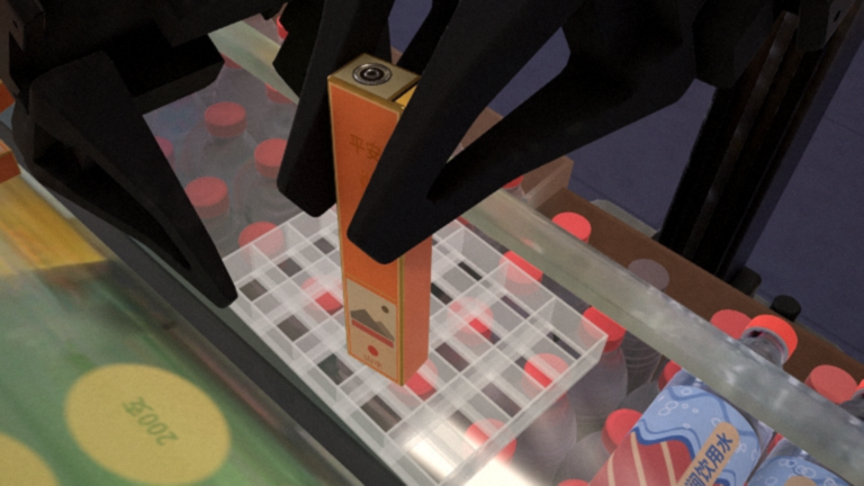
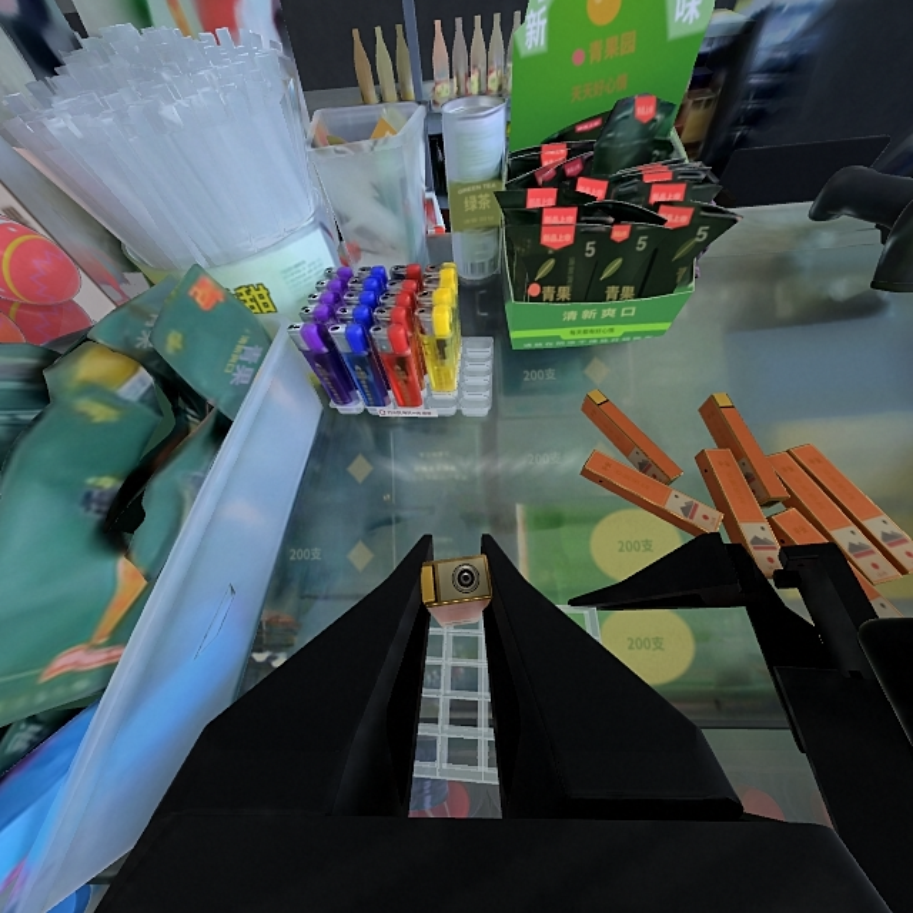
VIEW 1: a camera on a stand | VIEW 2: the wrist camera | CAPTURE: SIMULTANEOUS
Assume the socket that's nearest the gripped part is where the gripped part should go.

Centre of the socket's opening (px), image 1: (380, 394)
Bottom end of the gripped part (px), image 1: (387, 356)
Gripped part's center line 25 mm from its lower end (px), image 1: (386, 289)
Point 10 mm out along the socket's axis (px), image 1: (381, 374)
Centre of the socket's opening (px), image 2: (464, 616)
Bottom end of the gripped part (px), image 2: (458, 611)
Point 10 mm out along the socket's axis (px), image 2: (463, 614)
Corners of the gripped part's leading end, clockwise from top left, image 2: (438, 601), (474, 596), (478, 622), (441, 627)
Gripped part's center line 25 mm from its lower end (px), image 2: (458, 605)
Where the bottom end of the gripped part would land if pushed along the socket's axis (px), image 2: (460, 615)
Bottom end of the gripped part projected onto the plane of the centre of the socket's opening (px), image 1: (385, 400)
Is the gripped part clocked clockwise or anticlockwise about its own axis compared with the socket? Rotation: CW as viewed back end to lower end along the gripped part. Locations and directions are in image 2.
Anticlockwise
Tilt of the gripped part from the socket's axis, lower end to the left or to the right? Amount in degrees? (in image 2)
3.6° left
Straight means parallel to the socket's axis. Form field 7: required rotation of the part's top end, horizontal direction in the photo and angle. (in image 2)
Left, 3.6°
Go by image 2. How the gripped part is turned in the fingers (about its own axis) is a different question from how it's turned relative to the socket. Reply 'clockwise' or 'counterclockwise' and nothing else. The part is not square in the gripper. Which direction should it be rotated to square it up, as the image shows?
clockwise
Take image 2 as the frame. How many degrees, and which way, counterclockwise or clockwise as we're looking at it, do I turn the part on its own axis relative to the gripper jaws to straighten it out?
7.8 degrees clockwise
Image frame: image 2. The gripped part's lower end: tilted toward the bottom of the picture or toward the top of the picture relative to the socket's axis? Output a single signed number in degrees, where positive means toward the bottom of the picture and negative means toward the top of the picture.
-0.4
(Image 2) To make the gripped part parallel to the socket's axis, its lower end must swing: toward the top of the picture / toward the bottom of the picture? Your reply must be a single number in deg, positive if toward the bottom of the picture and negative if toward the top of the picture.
+0.4
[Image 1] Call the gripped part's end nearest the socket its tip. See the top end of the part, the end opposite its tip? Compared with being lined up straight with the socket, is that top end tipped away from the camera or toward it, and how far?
Away from the camera, 2.8 degrees.
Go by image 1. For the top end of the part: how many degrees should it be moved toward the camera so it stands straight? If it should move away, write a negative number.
+2.8°
